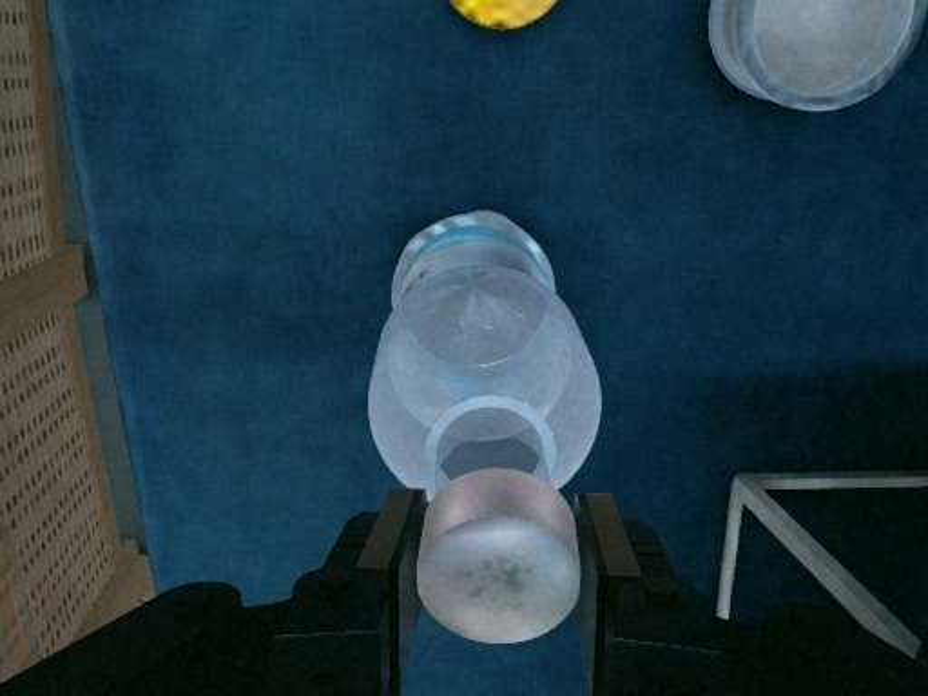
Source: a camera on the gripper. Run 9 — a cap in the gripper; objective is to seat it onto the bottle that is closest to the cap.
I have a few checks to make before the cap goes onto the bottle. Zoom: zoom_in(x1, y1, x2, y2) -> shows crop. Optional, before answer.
zoom_in(310, 310, 650, 650)
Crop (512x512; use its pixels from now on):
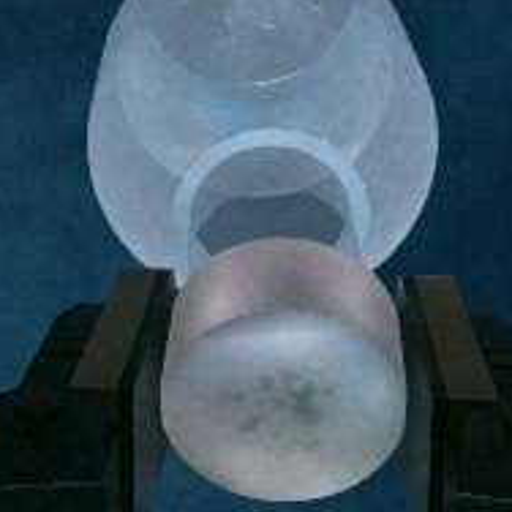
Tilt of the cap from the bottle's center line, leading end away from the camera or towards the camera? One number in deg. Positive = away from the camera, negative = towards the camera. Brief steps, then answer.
If it were straight, the cap would be seen about 34° from end-on
It's seen about 38° from end-on
Its tail end leans 38 - 34 = 4° away from the camera, so its leading end points towards the camera
=> -4
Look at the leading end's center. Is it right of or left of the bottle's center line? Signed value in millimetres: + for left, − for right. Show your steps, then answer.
Leading end at (284, 333), bottle at (269, 219)
Gap along the axis ≈ 31.6 mm
Pushed straight on, it lands at (271, 215)
Its miss has a component of 2.2 px right
Scale that way ≈ 6.44 px/mm
Offset = 2.2 / 6.44 = 0.3 mm
=> -0.3
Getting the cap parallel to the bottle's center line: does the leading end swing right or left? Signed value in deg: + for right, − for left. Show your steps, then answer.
Leading end at (284, 333)
10 mm back along its center line: (283, 384)
If it were straight, that would be at (288, 380)
The difference has a component of 6.0 px left
At about 8.12 px/mm, that's 6.0 / 8.12 = 0.7 mm
Its tail end leans asin(0.7 / 10) = 4° that way, so its leading end points right
=> -4
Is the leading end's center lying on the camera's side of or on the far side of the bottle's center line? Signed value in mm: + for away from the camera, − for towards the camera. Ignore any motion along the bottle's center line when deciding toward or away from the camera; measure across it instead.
-0.5
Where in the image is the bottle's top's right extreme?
(370, 209)
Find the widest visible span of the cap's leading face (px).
230 px
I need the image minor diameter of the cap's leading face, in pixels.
184 px
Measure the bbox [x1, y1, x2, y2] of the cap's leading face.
[169, 237, 398, 421]
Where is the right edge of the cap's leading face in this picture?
(399, 327)
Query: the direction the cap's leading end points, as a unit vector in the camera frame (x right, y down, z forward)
[0.05, -0.43, 0.90]
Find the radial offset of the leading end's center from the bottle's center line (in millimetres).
0.6 mm
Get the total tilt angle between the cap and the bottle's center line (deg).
5°
